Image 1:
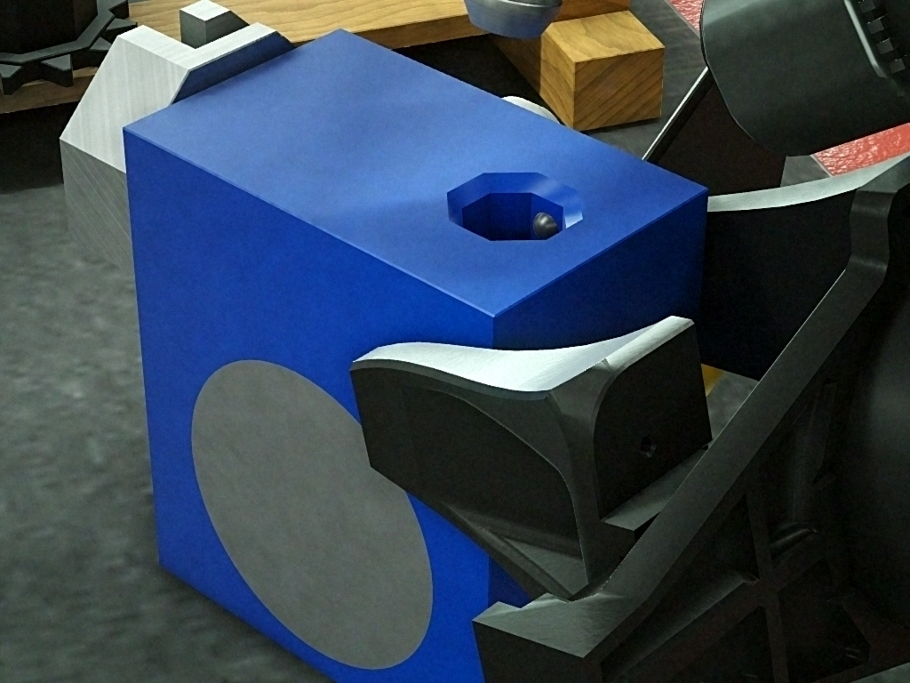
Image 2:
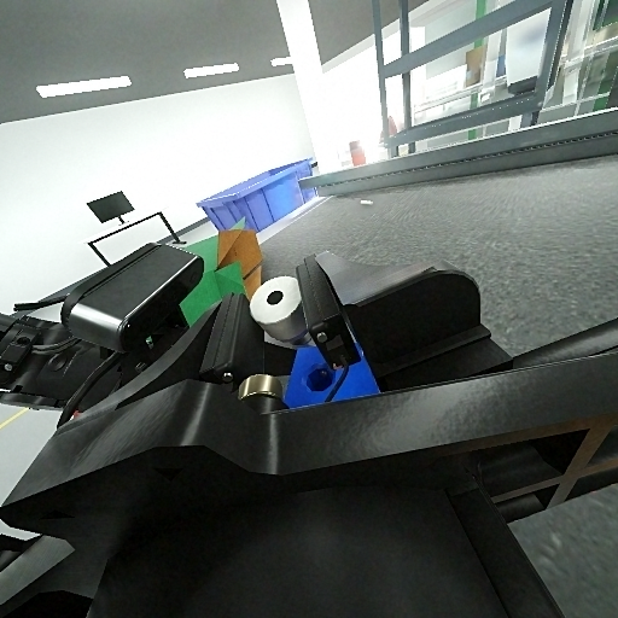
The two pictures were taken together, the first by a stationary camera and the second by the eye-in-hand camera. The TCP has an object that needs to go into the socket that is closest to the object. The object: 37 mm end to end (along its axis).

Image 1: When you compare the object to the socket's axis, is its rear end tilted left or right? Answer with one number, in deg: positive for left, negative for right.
-10.4
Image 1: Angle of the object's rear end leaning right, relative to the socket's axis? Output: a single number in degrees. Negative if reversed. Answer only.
10.4
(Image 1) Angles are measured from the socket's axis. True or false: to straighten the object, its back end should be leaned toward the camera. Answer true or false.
true
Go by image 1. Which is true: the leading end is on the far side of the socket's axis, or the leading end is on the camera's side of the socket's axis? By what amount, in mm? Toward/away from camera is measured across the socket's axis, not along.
camera's side, 2 mm
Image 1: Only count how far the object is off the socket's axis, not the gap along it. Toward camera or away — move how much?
2 mm away from the camera.
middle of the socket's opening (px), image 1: [514, 206]
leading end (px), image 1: [505, 29]
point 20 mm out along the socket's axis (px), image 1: [516, 98]
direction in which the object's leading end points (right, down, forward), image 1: [-0.19, 0.92, 0.34]
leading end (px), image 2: [303, 336]
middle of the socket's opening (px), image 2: [318, 377]
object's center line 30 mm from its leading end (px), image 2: [281, 306]
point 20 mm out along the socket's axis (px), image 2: [308, 356]
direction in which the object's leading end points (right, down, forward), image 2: [0.32, 0.56, 0.77]
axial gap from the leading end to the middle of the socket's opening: 33 mm
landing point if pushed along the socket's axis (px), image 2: [319, 373]
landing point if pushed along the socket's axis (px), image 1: [502, 211]
